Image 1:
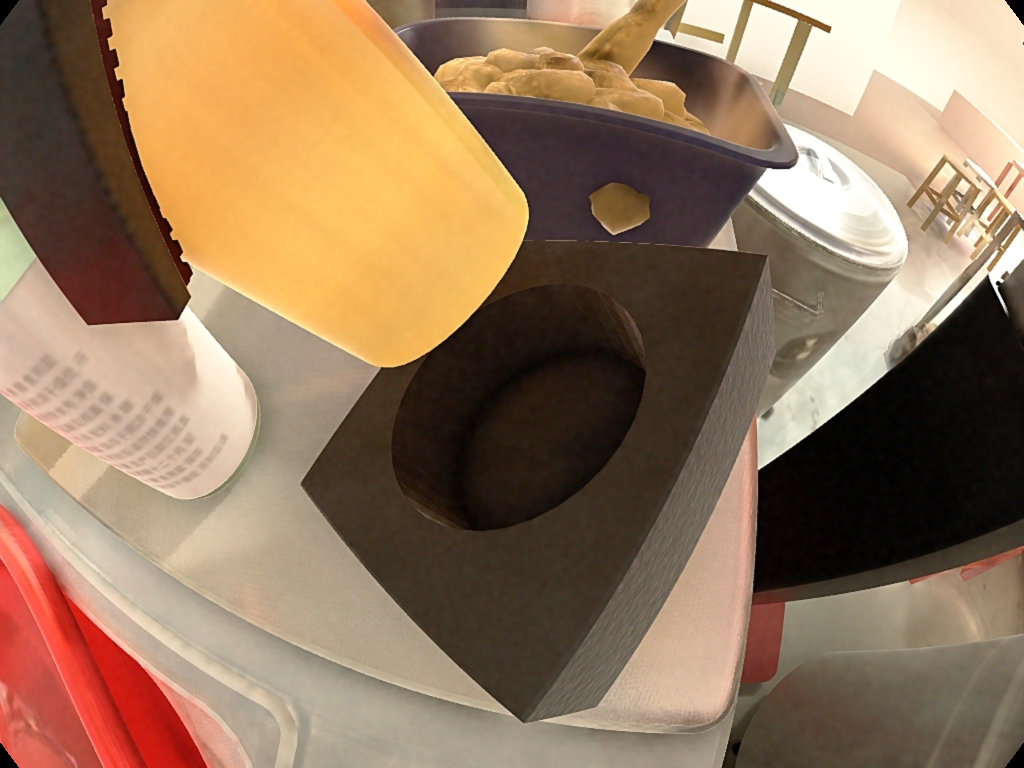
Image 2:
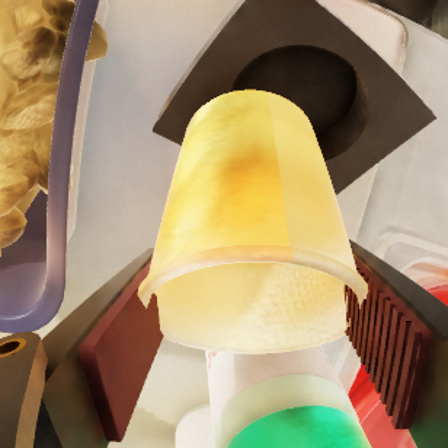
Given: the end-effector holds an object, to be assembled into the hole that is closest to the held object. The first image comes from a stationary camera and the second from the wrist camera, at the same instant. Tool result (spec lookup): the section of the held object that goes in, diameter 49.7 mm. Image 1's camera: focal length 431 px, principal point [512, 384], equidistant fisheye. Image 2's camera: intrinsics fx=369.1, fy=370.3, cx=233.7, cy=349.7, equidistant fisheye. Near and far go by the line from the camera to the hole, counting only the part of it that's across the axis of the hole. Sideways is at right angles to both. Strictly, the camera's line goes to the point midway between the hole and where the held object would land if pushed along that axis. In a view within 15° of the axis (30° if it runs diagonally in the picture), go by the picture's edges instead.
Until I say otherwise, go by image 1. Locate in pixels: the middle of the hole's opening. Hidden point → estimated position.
[502, 389]
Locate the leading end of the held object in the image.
[441, 273]
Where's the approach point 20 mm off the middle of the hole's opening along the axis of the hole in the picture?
[440, 321]
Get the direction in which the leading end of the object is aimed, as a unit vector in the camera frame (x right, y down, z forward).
[0.62, 0.48, 0.63]
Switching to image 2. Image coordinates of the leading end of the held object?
[249, 139]
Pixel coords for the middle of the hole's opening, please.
[300, 109]
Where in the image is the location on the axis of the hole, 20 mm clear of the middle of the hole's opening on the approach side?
[305, 133]
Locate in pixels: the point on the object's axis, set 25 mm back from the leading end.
[251, 187]
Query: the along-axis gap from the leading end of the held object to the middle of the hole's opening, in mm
17.4
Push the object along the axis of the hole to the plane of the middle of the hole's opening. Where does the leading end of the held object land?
[250, 118]
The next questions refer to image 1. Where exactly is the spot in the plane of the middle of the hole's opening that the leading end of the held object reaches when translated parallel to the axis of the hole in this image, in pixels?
[486, 327]
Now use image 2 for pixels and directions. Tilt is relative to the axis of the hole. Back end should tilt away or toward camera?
toward
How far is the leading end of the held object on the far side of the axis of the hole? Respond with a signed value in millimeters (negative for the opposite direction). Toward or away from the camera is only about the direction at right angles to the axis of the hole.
2.8
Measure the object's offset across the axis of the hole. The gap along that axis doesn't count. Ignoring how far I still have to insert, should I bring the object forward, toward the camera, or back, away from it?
I should bring it forward.
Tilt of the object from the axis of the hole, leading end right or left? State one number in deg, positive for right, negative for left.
-1
